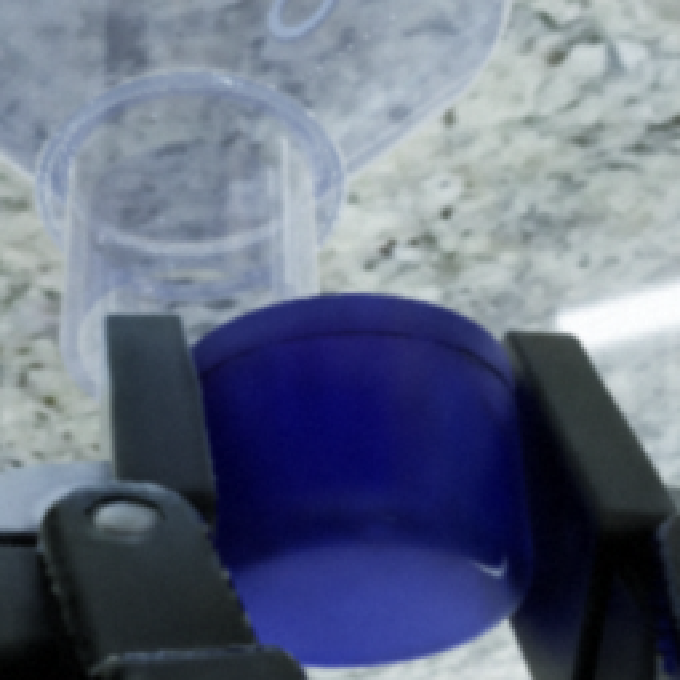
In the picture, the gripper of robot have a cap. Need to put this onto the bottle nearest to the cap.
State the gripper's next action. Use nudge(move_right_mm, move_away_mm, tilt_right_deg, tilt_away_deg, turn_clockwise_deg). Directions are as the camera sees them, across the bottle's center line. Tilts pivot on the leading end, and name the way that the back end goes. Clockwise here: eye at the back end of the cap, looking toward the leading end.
nudge(-13.5, 2.3, -1, -8, 0)
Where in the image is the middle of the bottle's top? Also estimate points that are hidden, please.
(191, 346)
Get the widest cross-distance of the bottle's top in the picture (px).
262
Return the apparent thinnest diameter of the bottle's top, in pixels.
171
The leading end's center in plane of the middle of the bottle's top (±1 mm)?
No
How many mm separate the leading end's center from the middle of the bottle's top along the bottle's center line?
7.7 mm
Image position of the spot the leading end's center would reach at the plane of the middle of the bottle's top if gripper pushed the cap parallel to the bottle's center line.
(333, 325)
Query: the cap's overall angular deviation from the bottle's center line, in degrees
7.9
